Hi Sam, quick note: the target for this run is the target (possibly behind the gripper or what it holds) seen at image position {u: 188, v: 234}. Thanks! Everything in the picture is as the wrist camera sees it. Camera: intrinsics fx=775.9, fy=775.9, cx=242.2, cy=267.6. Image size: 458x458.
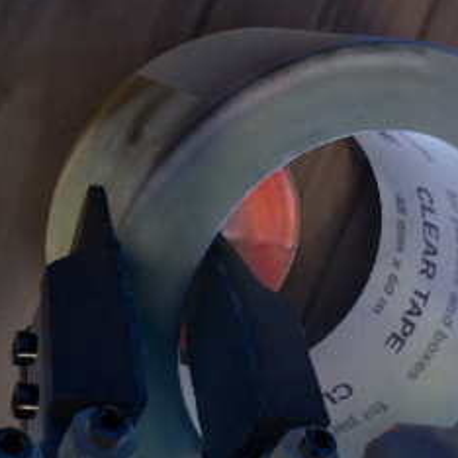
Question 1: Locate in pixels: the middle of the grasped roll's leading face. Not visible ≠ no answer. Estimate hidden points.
(254, 241)
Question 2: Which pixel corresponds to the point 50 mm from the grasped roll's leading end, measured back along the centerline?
(337, 303)
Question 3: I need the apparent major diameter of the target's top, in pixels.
245 px
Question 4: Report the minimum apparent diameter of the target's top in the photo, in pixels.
226 px
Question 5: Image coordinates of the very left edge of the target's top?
(62, 247)
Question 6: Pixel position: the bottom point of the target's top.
(190, 348)
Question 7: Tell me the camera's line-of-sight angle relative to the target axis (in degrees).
23°
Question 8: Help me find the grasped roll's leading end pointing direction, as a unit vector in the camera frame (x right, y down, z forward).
[-0.36, -0.31, 0.88]
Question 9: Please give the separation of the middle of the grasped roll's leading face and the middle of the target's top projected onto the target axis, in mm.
2.6 mm
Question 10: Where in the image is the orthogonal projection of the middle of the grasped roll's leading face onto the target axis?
(190, 237)
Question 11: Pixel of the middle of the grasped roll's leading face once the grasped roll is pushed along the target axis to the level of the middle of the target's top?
(251, 239)
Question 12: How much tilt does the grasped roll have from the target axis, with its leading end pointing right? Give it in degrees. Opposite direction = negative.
0
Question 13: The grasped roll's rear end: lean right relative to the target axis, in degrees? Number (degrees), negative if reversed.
0
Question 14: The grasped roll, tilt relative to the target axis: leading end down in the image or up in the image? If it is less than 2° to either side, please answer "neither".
neither
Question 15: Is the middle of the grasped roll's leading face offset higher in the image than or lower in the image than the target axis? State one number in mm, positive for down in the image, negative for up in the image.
3.3
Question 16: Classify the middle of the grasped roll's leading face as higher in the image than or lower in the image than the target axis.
Lower
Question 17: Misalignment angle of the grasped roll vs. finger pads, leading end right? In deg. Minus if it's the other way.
0
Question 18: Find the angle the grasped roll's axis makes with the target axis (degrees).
1°
